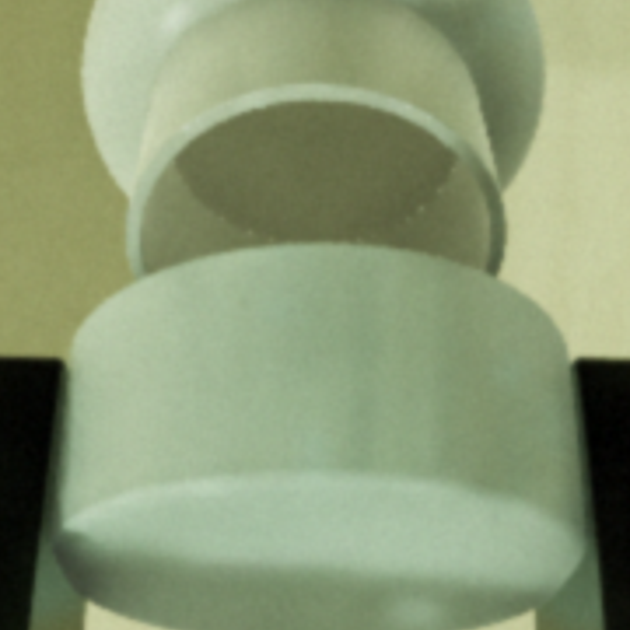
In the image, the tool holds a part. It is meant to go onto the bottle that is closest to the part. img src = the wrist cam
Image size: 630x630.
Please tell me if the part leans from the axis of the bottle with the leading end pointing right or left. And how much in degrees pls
0°
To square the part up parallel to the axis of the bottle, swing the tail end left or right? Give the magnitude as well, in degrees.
0°
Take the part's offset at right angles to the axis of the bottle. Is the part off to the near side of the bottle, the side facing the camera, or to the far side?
far
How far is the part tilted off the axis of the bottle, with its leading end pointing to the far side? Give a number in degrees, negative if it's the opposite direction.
-15
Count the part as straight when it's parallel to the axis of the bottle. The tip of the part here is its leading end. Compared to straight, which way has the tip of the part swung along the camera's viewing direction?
Toward the camera
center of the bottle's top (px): (316, 250)
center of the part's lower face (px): (318, 385)
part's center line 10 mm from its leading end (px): (318, 490)
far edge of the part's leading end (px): (318, 481)
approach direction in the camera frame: [0.06, -0.69, 0.72]
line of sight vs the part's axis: 62°
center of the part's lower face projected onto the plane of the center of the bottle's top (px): (318, 322)
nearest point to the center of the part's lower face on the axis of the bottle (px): (316, 313)
